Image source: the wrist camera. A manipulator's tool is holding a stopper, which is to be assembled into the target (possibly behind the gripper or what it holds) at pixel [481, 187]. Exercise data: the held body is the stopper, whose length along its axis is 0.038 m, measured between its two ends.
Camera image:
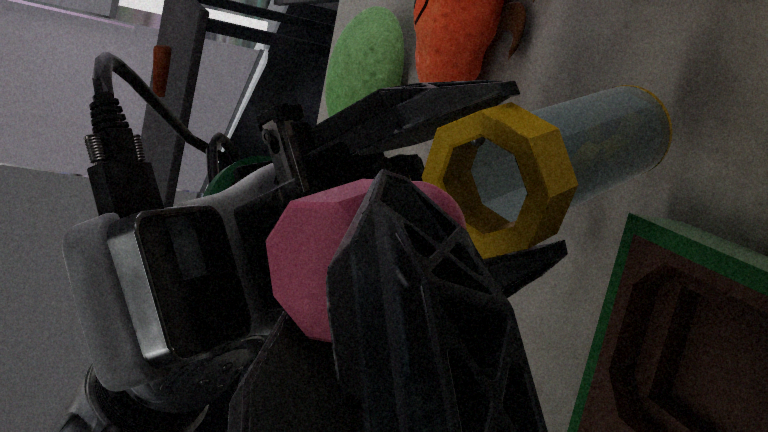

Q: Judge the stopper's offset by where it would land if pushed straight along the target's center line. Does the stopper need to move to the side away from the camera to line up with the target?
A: Yes
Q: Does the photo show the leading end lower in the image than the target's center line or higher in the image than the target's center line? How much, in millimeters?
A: lower, 4.1 mm
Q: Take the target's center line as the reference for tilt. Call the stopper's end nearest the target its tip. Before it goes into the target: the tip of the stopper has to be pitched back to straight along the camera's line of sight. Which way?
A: Toward the lens
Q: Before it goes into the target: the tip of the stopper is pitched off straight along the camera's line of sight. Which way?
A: Away from the lens
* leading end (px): [430, 226]
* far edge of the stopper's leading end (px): [397, 239]
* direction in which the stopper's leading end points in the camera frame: [0.59, -0.22, 0.78]
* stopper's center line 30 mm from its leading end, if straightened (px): [335, 265]
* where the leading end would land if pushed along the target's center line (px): [494, 199]
